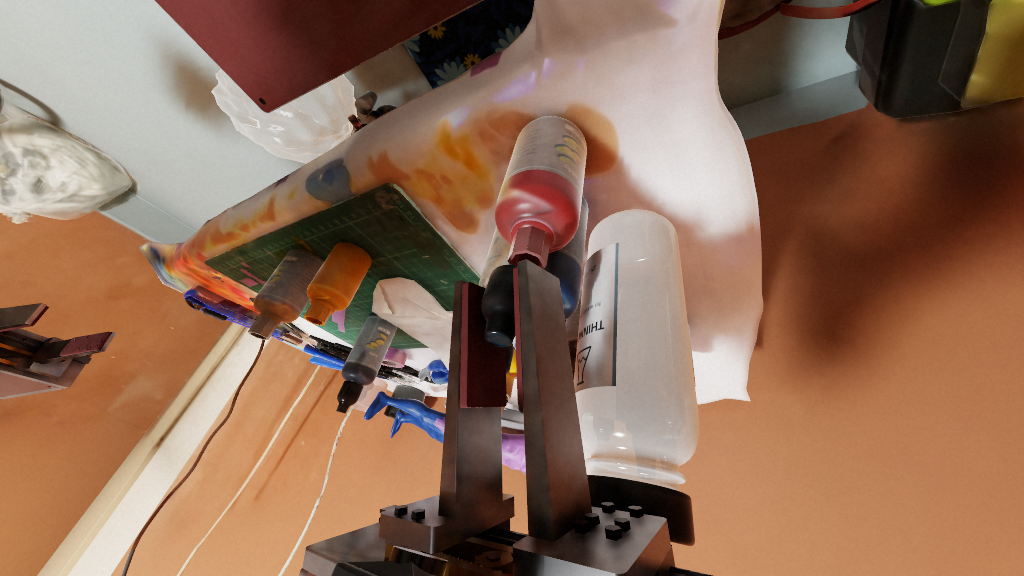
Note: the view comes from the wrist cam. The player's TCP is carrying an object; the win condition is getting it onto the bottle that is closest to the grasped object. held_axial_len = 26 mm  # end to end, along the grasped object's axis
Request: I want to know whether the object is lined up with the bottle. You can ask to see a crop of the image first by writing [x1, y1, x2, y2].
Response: [400, 190, 570, 360]
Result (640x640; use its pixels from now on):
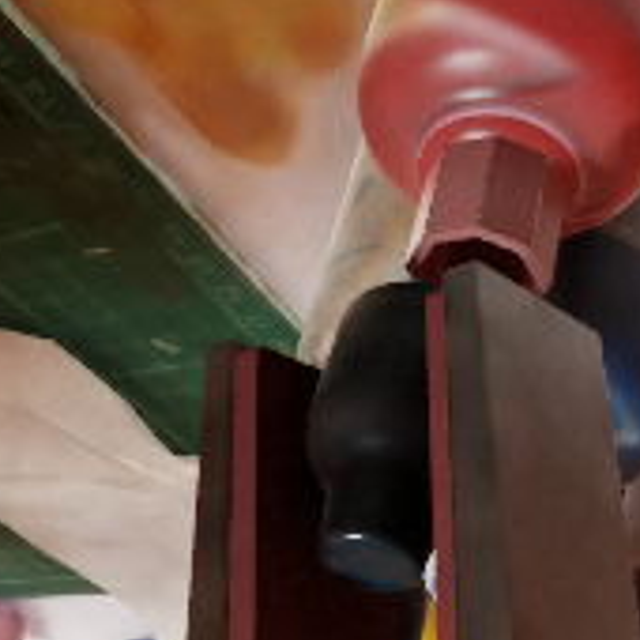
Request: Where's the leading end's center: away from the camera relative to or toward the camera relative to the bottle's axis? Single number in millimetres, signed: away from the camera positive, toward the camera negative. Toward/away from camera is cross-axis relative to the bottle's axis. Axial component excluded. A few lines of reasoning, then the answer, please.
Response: Leading end at (431, 344), bottle at (476, 275)
Gap along the axis ≈ 5.5 mm
Pushed straight on, it lands at (441, 301)
Its miss has a component of 32.4 px away from the camera
Scale that way ≈ 5.93 px/mm
Offset = 32.4 / 5.93 = 5.5 mm
Answer: 5.5
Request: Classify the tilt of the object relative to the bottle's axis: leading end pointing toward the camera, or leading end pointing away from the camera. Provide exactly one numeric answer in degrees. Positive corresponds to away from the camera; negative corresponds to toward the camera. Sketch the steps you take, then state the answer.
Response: If it were straight, the object would be seen about 56° from end-on
It's seen about 51° from end-on
Its tail end leans 56 - 51 = 5° toward the camera, so its leading end points away from the camera
Answer: 5
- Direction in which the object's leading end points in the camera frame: [0.20, -0.76, 0.61]
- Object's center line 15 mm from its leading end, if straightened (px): (401, 471)
